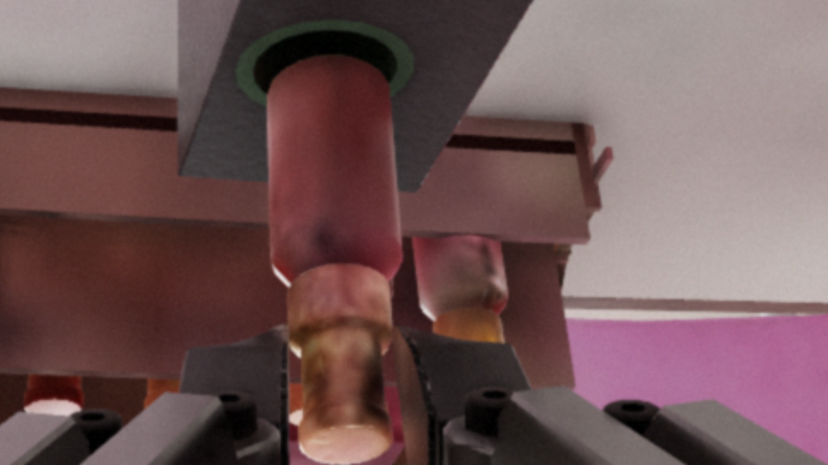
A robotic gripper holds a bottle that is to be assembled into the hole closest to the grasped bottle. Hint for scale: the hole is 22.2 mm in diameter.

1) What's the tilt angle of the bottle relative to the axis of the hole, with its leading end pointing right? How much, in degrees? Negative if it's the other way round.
0.3
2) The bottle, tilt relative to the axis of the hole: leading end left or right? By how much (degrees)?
0.3° right
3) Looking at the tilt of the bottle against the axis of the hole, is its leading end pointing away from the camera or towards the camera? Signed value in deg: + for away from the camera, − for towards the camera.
3.2
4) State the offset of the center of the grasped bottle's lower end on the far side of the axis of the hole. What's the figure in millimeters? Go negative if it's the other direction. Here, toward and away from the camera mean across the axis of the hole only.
1.7
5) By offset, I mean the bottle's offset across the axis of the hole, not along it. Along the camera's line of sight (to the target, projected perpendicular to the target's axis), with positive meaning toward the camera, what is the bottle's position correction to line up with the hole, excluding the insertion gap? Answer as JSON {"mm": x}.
{"mm": 1.7}
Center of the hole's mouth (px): [325, 70]
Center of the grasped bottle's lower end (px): [328, 85]
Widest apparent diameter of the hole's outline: 143 px
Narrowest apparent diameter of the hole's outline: 76 px
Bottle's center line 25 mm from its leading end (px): [336, 227]
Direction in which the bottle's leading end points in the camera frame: [-0.05, -0.78, 0.62]
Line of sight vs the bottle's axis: 55.4°
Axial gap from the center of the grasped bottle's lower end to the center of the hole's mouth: 1.8 mm
